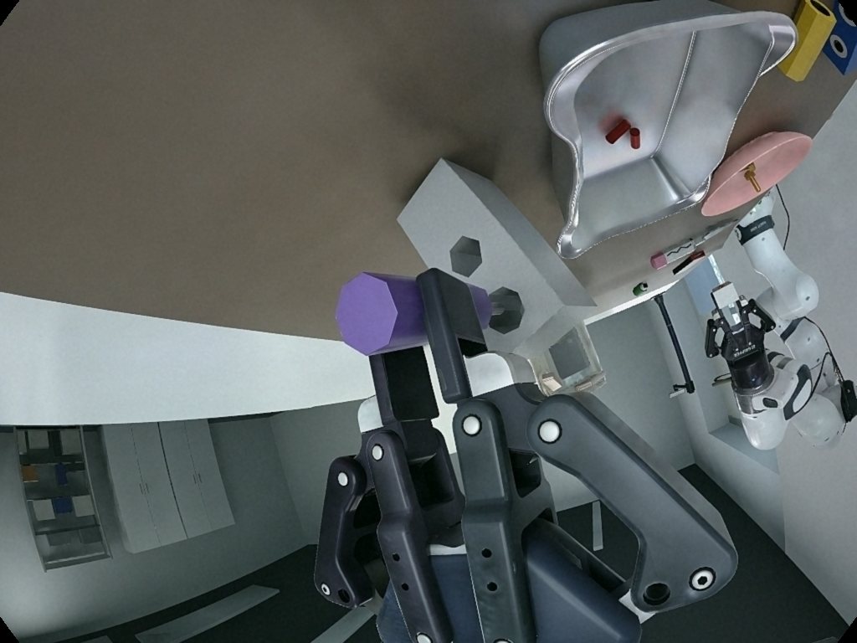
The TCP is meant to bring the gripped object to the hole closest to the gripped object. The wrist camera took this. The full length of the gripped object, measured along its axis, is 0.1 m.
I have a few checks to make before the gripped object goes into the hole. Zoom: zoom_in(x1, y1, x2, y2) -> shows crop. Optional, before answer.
zoom_in(420, 250, 530, 360)
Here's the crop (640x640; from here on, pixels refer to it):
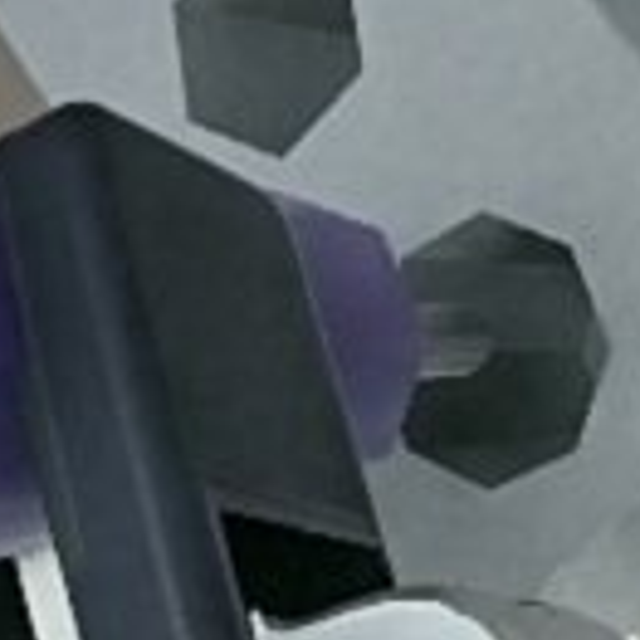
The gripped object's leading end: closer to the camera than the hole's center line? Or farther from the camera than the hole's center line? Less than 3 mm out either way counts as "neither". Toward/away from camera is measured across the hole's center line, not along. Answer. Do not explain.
neither
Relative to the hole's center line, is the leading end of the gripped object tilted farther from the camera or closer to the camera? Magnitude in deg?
Farther, 12°
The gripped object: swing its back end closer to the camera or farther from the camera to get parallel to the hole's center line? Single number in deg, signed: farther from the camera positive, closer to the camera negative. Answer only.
12
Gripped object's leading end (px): [461, 339]
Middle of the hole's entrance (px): [487, 350]
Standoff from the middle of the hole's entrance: 3 mm
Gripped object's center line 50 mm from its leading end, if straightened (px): [62, 341]
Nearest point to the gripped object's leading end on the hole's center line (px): [466, 350]
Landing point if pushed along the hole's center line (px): [482, 339]
